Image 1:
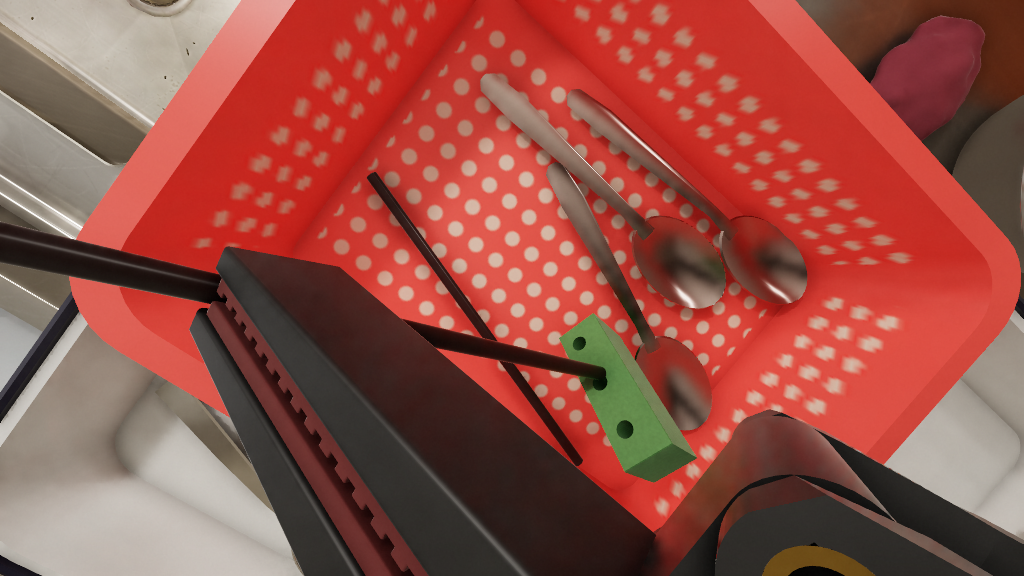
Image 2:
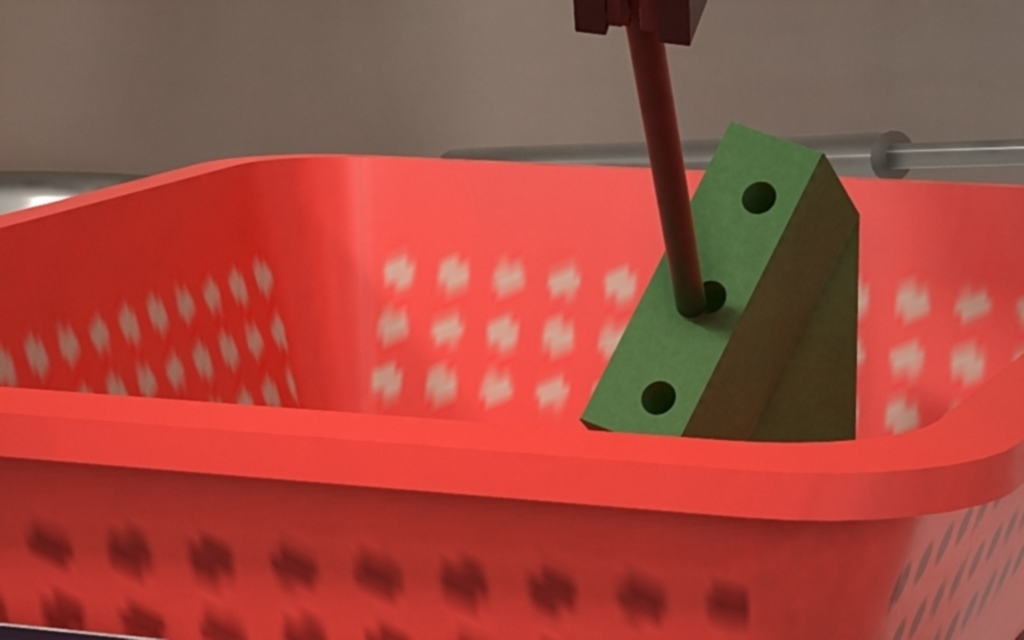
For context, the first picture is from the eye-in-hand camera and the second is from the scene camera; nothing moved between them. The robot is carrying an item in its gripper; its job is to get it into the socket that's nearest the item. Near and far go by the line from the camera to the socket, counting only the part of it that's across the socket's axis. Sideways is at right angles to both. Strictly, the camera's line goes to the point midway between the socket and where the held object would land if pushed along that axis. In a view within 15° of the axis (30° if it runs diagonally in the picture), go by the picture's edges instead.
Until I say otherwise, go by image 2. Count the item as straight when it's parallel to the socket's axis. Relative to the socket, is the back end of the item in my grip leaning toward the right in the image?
Yes
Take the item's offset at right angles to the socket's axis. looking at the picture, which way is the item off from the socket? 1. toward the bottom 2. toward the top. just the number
1
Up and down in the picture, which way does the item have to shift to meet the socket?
Up
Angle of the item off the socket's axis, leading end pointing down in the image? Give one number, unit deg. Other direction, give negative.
1
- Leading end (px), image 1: (600, 373)
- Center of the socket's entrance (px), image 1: (599, 382)
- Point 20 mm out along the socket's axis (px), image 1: (574, 365)
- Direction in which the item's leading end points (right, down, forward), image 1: [0.68, 0.26, 0.68]
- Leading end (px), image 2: (691, 305)
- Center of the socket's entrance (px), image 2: (709, 297)
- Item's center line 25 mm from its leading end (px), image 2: (680, 243)
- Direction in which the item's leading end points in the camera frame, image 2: [0.12, 0.41, 0.90]
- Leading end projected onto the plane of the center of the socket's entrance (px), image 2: (692, 306)
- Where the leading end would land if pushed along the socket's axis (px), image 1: (601, 374)
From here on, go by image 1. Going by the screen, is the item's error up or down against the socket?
The error is up on the screen.
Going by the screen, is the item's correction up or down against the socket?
The correction is down on the screen.
